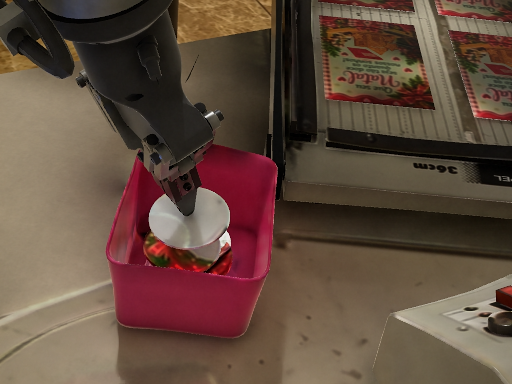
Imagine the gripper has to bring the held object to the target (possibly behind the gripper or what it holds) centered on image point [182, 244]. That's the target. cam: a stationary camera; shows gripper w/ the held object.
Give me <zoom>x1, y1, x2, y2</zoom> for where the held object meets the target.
<zoom>110, 160, 260, 310</zoom>
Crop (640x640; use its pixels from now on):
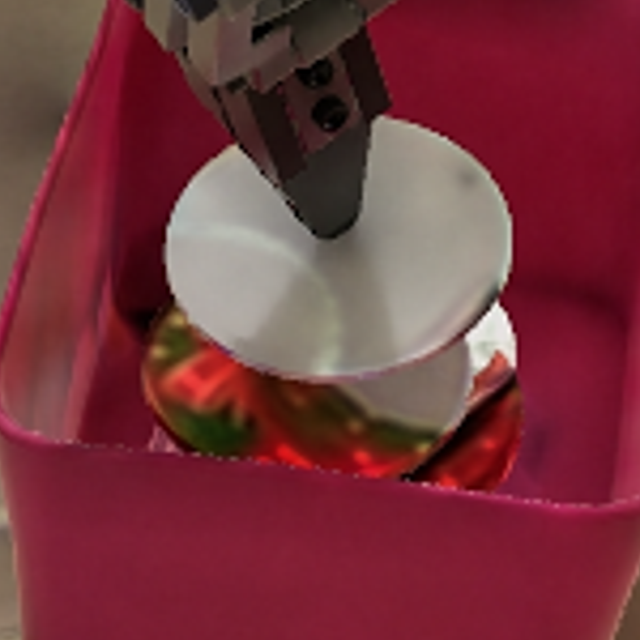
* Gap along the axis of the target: 30.0 mm
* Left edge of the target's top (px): (140, 349)
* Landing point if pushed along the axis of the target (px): (330, 386)
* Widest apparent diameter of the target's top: 332 px
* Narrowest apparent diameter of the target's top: 234 px
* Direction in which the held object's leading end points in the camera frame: [-0.01, 0.68, 0.73]
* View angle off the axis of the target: 44.7°
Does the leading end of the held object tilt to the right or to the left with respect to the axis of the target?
Right
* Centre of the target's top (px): (308, 359)
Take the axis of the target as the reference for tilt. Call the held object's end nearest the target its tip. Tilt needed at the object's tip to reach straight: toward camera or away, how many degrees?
Toward, 5.8°
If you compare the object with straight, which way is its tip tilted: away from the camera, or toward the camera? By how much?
Away from the camera, 5.8 degrees
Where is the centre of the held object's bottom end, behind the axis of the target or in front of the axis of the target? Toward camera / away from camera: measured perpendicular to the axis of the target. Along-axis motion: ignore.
In front
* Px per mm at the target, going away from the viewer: 4.5
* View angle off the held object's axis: 41.0°
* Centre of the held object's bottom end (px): (339, 249)
